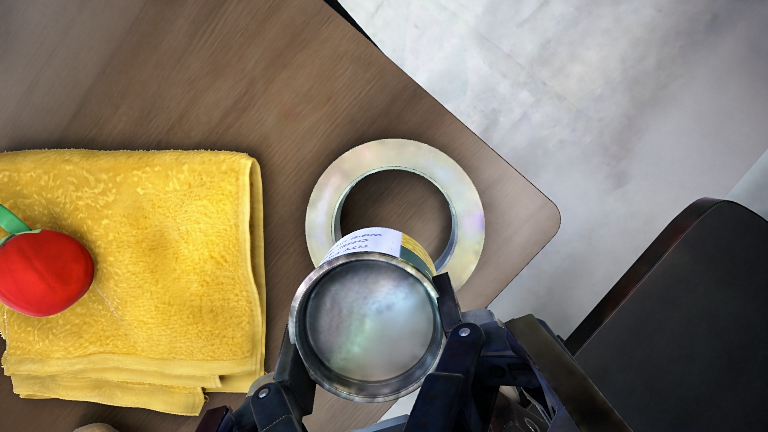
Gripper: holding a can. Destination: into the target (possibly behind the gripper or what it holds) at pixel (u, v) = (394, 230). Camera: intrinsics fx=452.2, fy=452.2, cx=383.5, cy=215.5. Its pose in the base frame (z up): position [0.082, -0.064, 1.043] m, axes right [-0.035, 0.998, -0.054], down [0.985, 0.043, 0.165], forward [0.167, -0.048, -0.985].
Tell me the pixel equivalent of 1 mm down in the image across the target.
1.6
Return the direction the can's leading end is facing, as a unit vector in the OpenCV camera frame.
[0.06, -0.18, 0.98]
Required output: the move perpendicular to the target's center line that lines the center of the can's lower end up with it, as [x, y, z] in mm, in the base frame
[-21.0, 6.3, 0.0]
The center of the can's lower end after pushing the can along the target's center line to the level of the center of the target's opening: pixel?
(382, 261)
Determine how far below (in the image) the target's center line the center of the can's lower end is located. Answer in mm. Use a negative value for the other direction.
20.7
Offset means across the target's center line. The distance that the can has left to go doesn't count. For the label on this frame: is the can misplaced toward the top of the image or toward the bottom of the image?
Bottom
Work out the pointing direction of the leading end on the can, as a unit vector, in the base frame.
[-0.02, 0.01, -1.00]
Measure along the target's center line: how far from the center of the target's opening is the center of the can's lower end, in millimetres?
Unclear from nearly end-on: about 36 to 65 mm. A side view would settle it.
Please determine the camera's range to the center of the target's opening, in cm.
28.4 cm
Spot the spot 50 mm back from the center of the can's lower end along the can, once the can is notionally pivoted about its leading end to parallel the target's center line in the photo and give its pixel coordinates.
(369, 322)
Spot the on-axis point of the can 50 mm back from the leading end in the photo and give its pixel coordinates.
(369, 324)
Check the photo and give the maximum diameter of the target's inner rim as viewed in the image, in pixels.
122 px
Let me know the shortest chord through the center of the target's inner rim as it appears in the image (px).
118 px
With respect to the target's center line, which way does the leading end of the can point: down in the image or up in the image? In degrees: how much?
Up, 0.9°
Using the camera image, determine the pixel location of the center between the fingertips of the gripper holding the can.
(373, 307)
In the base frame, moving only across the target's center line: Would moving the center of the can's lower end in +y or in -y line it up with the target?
+y
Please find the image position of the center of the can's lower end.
(377, 285)
